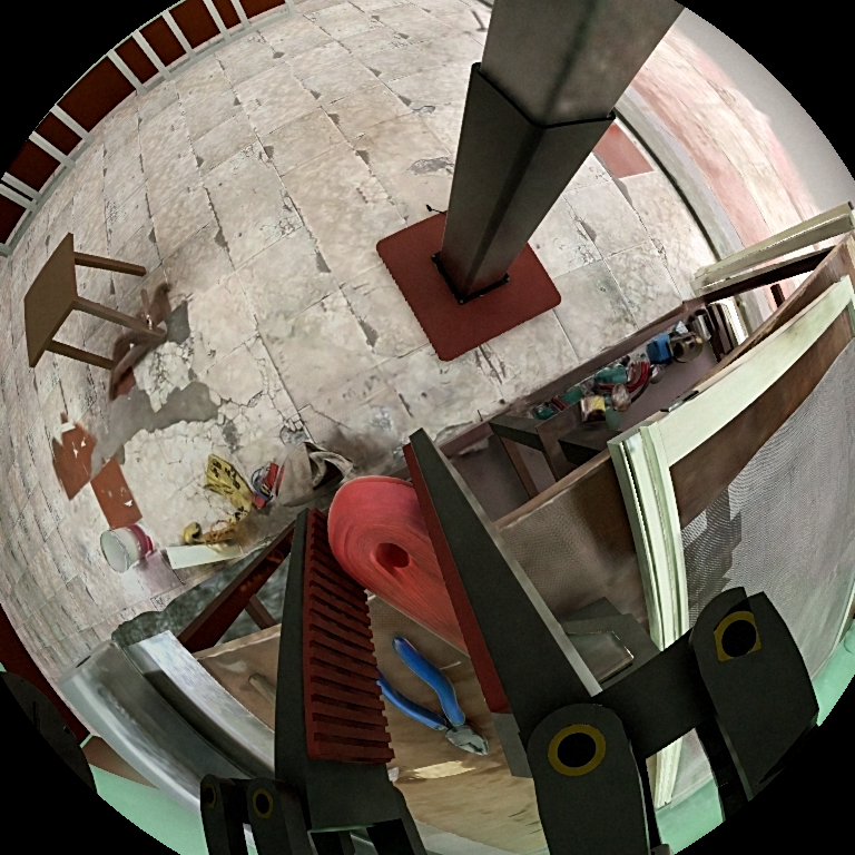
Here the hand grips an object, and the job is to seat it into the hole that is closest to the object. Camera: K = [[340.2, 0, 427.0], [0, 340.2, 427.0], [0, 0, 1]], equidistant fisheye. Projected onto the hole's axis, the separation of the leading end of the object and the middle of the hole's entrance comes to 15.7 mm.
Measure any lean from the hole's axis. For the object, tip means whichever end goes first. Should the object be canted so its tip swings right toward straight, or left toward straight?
Left

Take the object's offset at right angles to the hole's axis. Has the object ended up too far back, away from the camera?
No

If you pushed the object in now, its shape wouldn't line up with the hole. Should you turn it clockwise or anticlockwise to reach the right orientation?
Turn it anticlockwise.
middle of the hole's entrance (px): [579, 695]
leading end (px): [578, 691]
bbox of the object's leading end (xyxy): [523, 657, 633, 719]
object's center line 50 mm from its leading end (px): [555, 676]
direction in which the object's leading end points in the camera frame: [0.57, 0.74, 0.36]
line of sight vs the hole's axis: 16°
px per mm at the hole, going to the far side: 1.2
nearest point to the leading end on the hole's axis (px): [576, 690]
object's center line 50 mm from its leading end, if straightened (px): [565, 671]
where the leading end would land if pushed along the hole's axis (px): [581, 696]
